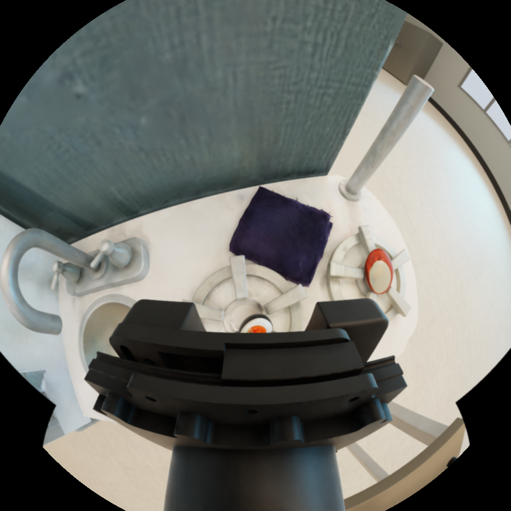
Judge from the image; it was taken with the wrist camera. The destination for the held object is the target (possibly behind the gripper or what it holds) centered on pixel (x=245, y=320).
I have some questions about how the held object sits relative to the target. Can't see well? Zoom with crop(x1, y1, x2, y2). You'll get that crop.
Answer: crop(210, 280, 310, 380)
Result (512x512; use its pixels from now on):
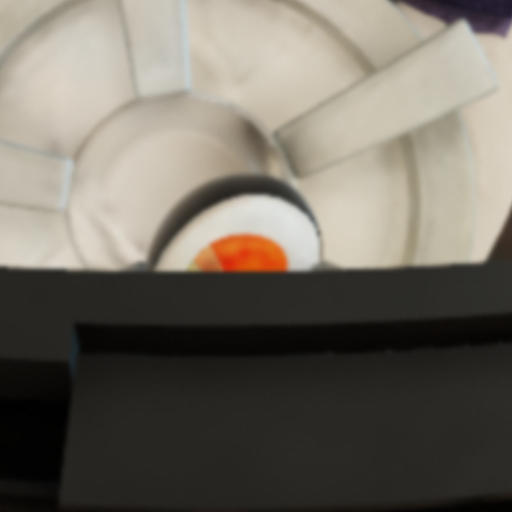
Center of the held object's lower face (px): (228,258)
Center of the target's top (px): (180,206)
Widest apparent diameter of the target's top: 168 px
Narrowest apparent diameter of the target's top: 164 px
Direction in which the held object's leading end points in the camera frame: [-0.09, 0.16, 0.98]
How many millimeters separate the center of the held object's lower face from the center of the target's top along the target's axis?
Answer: Hard to tell from nearly end-on: roughly 15 to 38 mm. A look from the side would settle it.
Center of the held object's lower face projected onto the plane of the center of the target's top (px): (224,247)
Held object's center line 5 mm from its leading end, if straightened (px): (229,260)
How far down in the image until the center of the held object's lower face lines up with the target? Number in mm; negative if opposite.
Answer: -8.7
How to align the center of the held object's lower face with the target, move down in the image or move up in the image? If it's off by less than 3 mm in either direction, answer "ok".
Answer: Up
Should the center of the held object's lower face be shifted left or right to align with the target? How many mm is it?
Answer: Left, 9.4 mm
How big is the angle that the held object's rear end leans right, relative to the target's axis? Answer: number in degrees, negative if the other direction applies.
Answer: 3.5
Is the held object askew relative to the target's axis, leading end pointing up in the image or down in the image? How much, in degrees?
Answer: Up, 7.8°
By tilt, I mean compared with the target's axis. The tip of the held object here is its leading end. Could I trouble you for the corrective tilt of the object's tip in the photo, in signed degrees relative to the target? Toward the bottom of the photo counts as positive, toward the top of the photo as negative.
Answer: +7.8°
